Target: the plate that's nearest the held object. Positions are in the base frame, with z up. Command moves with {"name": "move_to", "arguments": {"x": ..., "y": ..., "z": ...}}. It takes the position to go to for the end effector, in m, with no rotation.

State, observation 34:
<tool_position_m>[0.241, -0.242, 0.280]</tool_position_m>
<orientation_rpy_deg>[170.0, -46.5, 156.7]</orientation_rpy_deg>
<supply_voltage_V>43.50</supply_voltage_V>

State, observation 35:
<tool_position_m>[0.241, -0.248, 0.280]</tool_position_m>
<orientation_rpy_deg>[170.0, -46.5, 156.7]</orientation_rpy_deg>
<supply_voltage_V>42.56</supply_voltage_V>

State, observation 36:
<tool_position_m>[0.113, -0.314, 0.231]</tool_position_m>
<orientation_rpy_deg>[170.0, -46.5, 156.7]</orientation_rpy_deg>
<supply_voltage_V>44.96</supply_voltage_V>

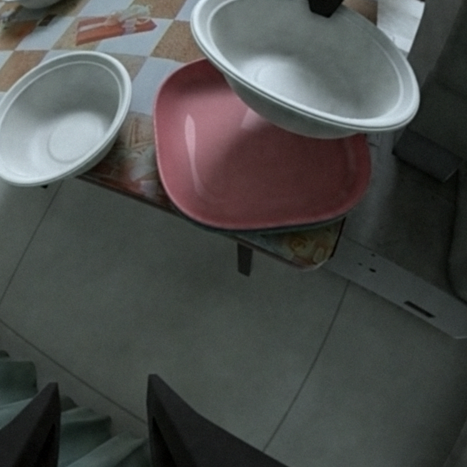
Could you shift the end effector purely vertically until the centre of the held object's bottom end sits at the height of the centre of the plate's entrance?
{"name": "move_to", "arguments": {"x": 0.113, "y": -0.314, "z": 0.215}}
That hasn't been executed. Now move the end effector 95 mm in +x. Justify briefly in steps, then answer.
Now at [0.113, -0.314, 0.231]
Move by [0.095, 0.000, 0.000]
x: 0.113 + 0.095 = 0.208
y: -0.314 + 0.000 = -0.314
z: 0.231 + 0.000 = 0.231
So: {"name": "move_to", "arguments": {"x": 0.208, "y": -0.314, "z": 0.231}}
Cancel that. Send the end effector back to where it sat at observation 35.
{"name": "move_to", "arguments": {"x": 0.241, "y": -0.248, "z": 0.280}}
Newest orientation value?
[170.0, -46.5, 156.7]
